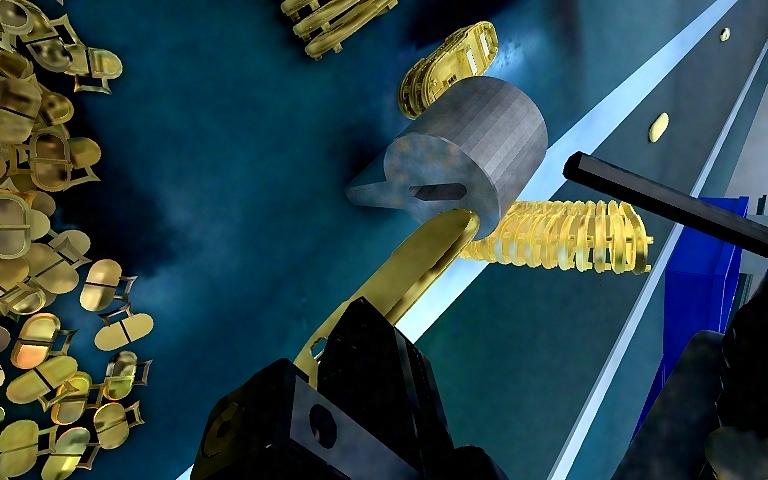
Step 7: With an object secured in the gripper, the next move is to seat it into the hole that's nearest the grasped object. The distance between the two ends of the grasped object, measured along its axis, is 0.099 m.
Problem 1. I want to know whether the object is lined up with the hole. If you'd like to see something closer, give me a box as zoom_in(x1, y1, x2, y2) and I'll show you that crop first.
zoom_in(210, 80, 610, 480)
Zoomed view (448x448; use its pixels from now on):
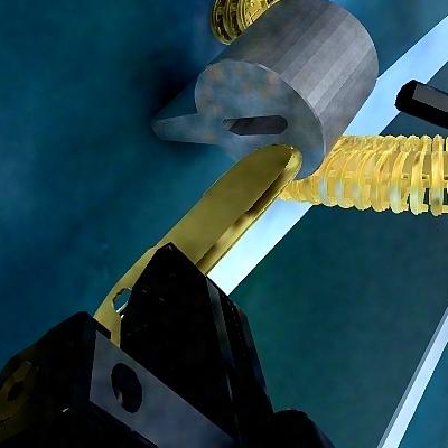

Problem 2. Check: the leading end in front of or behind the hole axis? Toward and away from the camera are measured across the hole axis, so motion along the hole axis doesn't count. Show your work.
Leading end at (287, 147), hole at (254, 126)
Gap along the axis ≈ 2.8 mm
Pushed straight in, it lands at (290, 142)
Its miss has a component of 9.6 px toward the viewer
Scale that way ≈ 1.57 px/mm
Offset = 9.6 / 1.57 = 6.1 mm
Answer: in front

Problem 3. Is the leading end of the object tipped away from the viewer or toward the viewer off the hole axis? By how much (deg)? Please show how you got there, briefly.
If it were straight, the object would be seen about 52° from end-on
It's seen about 63° from end-on
Its tail end leans 63 - 52 = 11° away from the viewer, so its leading end points toward the viewer
Answer: 11° toward
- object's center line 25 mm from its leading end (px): (245, 191)
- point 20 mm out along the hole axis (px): (226, 157)
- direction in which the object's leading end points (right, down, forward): [0.68, -0.68, 0.27]
